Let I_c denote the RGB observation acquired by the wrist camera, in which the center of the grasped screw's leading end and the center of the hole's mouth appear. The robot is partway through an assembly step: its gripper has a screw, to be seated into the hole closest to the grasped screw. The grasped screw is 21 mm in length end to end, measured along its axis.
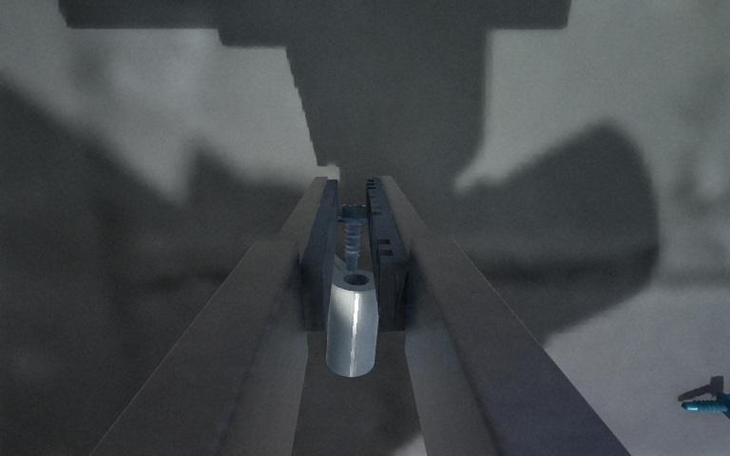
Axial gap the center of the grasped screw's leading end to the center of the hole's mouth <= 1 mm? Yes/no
yes
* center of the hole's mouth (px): (356, 279)
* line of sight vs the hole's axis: 65 degrees
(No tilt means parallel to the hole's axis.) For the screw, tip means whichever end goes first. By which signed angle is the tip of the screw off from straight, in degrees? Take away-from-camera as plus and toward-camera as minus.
-9°
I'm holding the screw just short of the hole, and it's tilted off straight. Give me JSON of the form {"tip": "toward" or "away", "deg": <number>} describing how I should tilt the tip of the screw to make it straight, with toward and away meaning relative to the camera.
{"tip": "away", "deg": 9}
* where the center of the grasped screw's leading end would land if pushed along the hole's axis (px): (350, 273)
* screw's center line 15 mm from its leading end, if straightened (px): (354, 226)
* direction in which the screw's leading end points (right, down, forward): [-0.06, 0.99, 0.13]
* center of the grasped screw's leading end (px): (350, 273)
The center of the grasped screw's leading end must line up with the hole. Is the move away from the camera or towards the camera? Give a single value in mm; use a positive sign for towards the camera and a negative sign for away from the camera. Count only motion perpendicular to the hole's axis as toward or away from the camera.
+3.8
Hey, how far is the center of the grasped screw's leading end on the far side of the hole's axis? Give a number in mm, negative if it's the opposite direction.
+3.8
